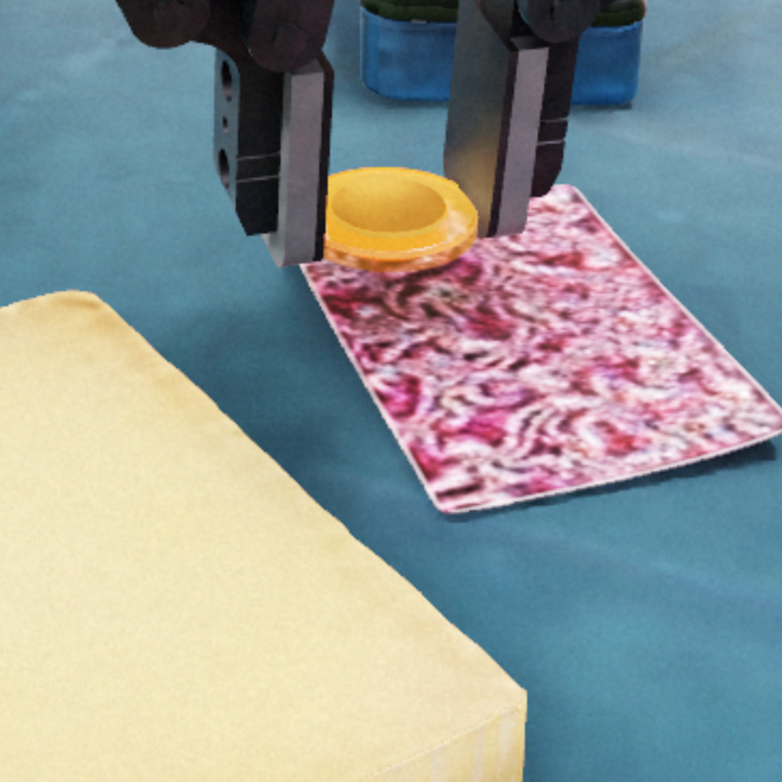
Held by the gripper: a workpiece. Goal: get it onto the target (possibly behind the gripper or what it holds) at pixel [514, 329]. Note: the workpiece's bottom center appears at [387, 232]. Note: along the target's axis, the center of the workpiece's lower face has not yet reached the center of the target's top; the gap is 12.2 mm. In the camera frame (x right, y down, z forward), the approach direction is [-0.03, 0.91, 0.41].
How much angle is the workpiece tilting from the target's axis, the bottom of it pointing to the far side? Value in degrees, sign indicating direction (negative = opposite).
0

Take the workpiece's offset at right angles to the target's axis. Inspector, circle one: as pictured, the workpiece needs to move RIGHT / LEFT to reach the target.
Right

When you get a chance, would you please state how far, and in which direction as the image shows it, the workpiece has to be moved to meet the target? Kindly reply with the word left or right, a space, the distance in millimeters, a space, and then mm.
right 21.3 mm

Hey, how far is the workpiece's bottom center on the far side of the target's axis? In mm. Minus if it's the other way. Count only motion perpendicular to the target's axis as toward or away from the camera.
8.6

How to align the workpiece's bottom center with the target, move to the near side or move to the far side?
near side

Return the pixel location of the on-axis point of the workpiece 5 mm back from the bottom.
[388, 205]

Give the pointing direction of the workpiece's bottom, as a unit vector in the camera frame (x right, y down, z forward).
[-0.04, 0.91, 0.41]

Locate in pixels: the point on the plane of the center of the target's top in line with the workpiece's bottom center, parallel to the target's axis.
[385, 297]

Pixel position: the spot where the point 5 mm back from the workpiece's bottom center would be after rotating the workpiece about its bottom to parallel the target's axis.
[387, 205]
